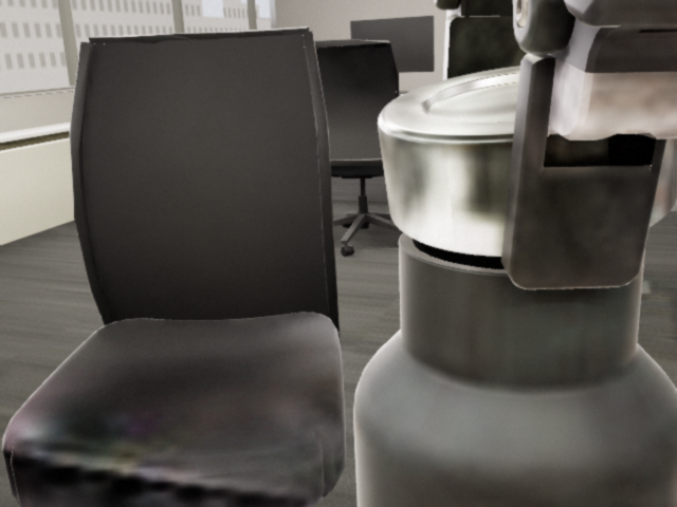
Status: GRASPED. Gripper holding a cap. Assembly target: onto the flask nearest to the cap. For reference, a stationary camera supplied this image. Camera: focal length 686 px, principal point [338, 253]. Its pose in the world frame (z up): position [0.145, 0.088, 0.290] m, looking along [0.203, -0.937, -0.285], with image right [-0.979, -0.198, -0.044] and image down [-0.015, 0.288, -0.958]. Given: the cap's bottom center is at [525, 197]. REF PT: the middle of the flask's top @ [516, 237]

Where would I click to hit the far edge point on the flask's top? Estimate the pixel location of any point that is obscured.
[518, 210]
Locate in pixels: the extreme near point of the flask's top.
[514, 274]
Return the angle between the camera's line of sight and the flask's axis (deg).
75 deg
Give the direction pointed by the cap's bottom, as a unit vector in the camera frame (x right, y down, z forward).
[0.16, 0.90, 0.41]
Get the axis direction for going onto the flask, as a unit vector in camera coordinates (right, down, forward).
[0.04, 0.96, 0.28]
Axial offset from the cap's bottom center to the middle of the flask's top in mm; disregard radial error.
7.5 mm
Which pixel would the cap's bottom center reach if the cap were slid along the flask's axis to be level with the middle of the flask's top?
[524, 232]
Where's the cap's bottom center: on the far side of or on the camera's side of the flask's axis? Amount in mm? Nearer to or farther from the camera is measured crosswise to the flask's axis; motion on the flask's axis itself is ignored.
Far side, 4.0 mm
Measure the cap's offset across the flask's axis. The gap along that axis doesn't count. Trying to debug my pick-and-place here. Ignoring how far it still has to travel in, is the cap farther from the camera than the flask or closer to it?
Farther
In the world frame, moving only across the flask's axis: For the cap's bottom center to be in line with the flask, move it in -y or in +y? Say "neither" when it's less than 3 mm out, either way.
+y
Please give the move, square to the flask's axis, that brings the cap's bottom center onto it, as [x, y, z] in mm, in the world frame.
[1.7, 3.9, 0.0]
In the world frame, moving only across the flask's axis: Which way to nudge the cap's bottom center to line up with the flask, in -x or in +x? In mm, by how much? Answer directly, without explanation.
+x, 1.7 mm
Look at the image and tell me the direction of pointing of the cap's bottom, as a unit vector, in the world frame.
[-0.09, -0.16, -0.98]
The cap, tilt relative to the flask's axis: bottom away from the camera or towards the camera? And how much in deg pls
Away, 10 deg
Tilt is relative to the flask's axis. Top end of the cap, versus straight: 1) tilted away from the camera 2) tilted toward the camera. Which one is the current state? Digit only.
2
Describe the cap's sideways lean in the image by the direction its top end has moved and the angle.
Left, 4°
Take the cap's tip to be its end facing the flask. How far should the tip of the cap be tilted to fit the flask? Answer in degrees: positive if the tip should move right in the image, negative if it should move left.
-4°
